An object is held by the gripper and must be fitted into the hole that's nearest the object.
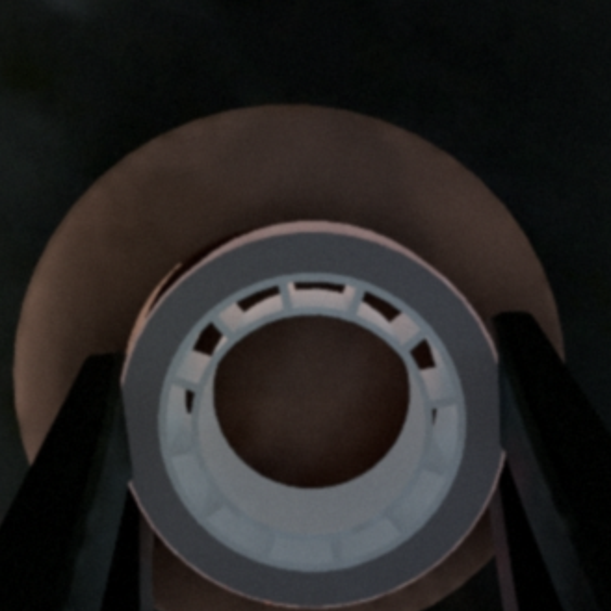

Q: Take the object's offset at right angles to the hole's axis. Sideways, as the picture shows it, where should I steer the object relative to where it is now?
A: Further left
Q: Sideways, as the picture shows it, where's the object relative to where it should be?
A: Too far right
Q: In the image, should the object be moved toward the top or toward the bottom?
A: Bottom
